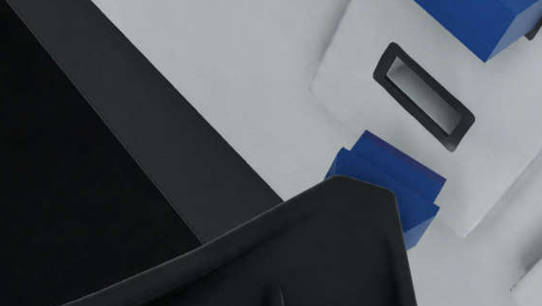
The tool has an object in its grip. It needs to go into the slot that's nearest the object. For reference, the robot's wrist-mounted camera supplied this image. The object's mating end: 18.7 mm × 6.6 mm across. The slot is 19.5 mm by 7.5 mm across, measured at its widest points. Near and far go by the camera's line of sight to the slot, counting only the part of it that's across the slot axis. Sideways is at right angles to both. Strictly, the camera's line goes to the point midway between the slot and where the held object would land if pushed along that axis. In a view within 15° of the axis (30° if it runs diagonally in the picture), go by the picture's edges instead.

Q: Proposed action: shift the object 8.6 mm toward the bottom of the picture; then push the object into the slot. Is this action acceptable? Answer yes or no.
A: No. That move goes the wrong way. Swing the object's back end 12° toward the top of the picture and 11° away from the viewer, pivoting on its leading end. Turn it 4° clockwise, as seen from its back end. Move the object 8.6 mm toward the top of the picture. Then push it straight in.
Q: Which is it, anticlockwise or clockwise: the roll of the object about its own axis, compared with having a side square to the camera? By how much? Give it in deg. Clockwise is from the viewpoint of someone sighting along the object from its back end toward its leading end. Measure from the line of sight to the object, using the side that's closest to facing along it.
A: Anticlockwise, 3°
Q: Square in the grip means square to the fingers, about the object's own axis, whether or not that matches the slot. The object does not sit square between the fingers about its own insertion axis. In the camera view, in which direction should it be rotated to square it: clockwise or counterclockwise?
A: Clockwise
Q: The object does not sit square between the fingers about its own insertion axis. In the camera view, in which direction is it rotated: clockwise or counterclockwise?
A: Counterclockwise
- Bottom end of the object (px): [399, 165]
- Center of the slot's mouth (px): [421, 96]
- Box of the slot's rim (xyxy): [382, 54, 462, 138]
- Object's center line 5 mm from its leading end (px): [390, 179]
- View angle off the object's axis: 40°
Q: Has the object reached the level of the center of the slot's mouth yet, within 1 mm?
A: No
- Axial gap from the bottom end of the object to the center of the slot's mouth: 16.6 mm
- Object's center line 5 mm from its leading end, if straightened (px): [384, 176]
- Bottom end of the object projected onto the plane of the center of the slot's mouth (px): [446, 128]
